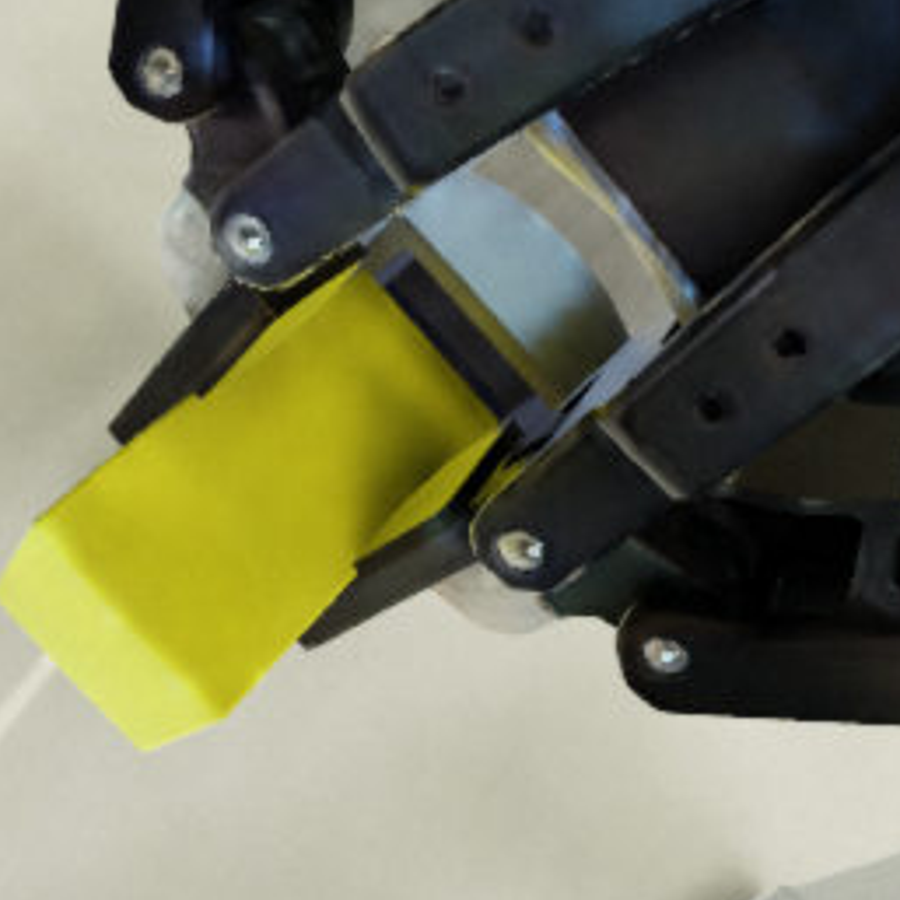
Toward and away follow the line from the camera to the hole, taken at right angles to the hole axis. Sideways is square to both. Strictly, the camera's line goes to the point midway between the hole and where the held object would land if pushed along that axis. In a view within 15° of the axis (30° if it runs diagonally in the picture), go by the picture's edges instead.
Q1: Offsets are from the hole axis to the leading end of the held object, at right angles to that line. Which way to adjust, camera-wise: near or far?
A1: Near.
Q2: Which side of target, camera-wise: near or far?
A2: Far.
